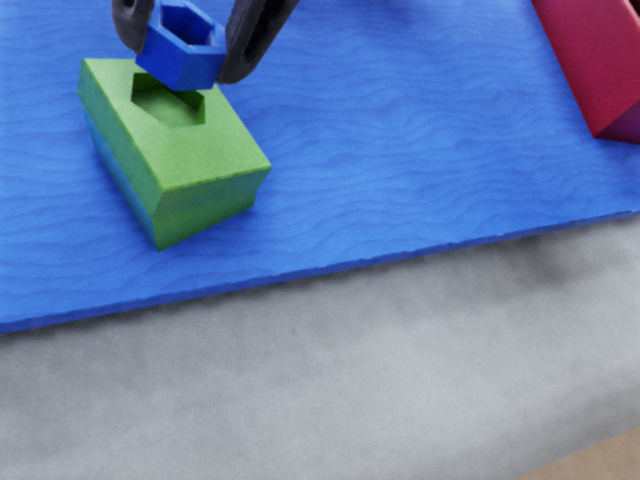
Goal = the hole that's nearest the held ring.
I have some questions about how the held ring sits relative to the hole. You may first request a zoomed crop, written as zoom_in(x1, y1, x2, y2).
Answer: zoom_in(10, 0, 230, 220)
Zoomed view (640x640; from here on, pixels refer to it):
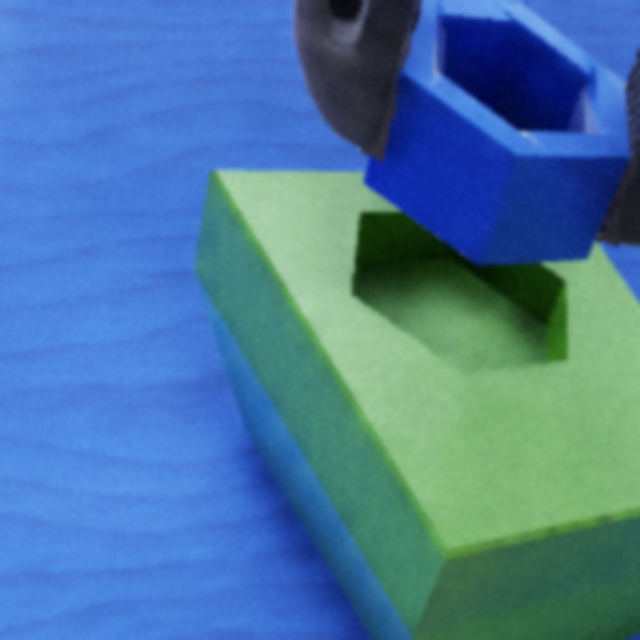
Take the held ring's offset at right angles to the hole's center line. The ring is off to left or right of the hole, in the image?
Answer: Left
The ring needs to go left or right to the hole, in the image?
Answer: Right
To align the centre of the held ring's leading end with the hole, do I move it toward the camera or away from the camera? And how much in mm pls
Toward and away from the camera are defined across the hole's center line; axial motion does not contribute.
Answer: away, 6.3 mm
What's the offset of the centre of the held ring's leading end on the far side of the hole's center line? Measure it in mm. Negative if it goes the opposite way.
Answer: -6.3
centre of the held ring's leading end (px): (481, 185)
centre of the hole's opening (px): (465, 287)
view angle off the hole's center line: 51°
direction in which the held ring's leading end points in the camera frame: [-0.50, 0.52, 0.69]
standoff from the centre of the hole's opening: 16.8 mm
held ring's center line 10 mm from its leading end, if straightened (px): (512, 94)
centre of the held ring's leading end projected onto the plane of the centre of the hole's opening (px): (435, 317)
